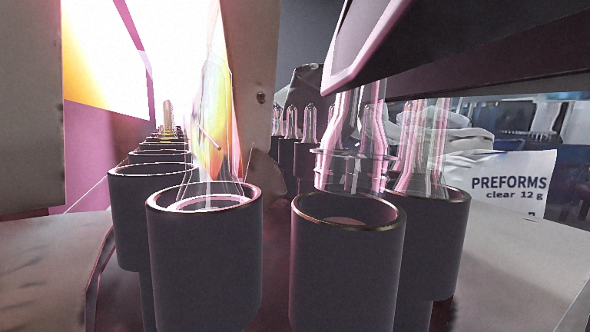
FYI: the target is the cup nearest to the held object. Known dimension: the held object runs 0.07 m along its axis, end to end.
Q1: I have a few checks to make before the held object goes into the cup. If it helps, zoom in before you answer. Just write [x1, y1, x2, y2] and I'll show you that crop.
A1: [230, 90, 430, 290]
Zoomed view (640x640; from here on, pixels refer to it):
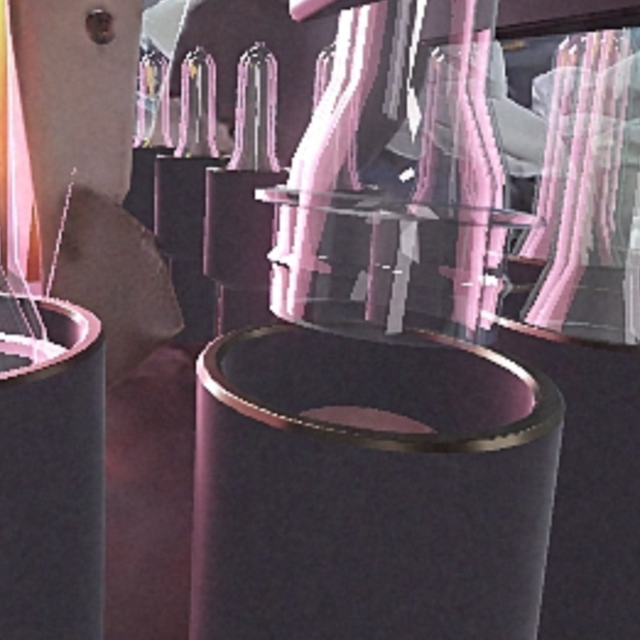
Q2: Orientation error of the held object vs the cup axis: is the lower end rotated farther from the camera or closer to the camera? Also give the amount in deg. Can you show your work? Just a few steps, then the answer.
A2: If it were straight, the held object would be seen about 75° from end-on
It's seen about 80° from end-on
Its top leans 80 - 75 = 5° farther from the camera, so its lower end points closer to the camera
Answer: 5° closer
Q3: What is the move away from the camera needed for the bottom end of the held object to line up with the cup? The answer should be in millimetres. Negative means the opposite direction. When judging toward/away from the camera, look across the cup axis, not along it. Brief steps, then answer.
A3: Lower end at [379, 319], cup at [370, 364]
Gap along the axis ≈ 4.4 mm
Pushed straight in, it lands at [376, 356]
Its miss has a component of 8.5 px farther from the camera
Scale that way ≈ 2.77 px/mm
Offset = 8.5 / 2.77 = 3.1 mm
Answer: -3.1
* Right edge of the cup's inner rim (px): [535, 383]
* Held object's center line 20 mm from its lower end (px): [399, 145]
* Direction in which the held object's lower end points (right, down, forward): [-0.09, 0.99, 0.09]
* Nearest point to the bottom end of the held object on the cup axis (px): [373, 326]
